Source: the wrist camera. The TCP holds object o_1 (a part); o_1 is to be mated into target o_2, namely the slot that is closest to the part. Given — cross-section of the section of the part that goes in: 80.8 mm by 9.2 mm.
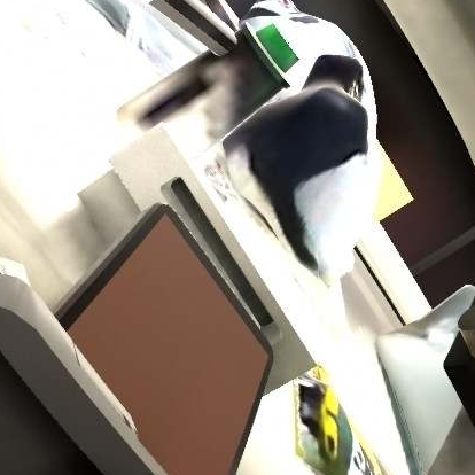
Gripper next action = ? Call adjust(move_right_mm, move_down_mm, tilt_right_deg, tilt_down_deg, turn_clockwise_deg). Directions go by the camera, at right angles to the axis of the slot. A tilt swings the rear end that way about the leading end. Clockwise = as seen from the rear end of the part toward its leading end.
adjust(1.7, -4.4, 12, -19, -1)
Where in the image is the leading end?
(215, 281)
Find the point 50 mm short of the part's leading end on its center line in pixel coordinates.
(172, 363)
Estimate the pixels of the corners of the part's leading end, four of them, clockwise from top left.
(152, 211), (170, 201), (274, 346), (256, 353)
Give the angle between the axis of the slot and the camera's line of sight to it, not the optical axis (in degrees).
11.4°
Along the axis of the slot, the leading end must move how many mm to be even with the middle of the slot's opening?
Can't tell exactly from nearly end-on: about 11 to 35 mm. A side view would settle it.
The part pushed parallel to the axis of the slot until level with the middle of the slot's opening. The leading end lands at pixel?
(218, 274)
